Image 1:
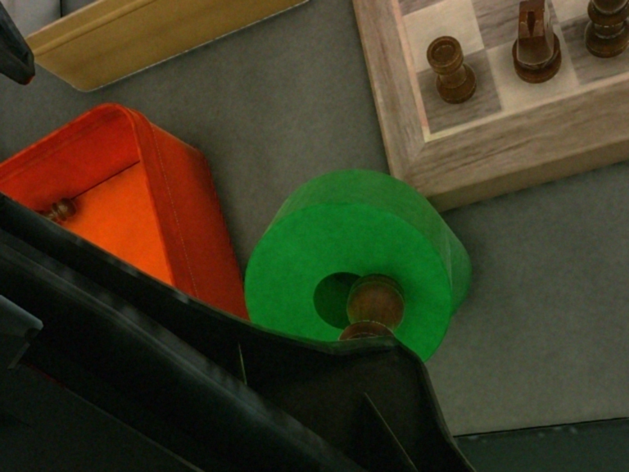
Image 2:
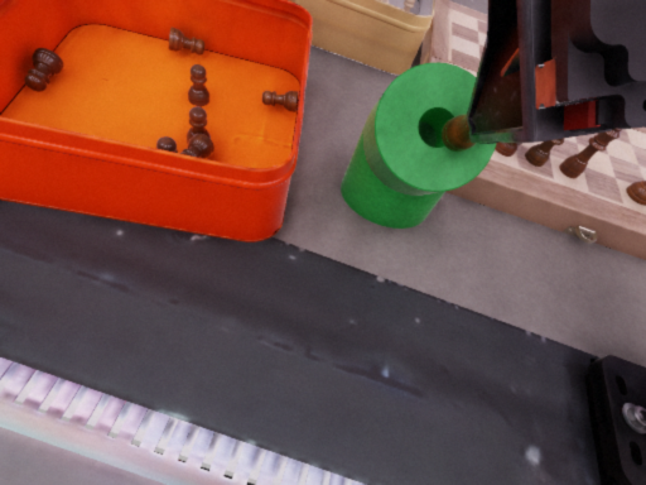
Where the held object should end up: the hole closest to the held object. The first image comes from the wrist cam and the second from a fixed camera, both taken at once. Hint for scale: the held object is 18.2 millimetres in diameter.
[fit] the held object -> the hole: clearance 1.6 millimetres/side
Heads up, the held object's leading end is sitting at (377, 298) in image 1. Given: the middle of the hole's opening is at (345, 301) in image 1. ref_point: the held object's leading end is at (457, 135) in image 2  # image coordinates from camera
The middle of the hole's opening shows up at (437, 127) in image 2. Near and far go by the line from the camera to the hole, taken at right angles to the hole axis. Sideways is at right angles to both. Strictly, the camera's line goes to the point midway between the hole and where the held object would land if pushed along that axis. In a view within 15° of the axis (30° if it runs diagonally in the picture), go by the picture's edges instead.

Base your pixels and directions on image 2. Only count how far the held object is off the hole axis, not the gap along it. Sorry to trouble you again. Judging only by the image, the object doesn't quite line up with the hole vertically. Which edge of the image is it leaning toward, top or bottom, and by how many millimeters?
Bottom, 9 mm

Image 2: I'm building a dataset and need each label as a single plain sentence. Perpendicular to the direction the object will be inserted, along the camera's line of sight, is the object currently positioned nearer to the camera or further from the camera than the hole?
It is positioned further from the camera.

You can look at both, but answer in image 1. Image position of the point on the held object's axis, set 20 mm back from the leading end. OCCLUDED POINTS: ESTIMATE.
(371, 330)

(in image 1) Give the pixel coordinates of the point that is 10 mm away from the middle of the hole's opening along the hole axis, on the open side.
(341, 316)

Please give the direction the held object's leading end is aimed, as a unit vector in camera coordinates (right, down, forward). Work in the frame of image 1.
[0.18, -0.39, 0.90]

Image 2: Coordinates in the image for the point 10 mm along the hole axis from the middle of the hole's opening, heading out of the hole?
(444, 123)

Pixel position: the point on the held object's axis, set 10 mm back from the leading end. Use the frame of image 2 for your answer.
(465, 130)

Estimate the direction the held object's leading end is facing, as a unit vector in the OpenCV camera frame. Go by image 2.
[-0.07, -0.06, 1.00]

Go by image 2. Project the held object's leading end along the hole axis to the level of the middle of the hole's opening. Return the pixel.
(455, 135)

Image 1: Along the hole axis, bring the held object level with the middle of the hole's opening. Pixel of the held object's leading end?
(378, 295)
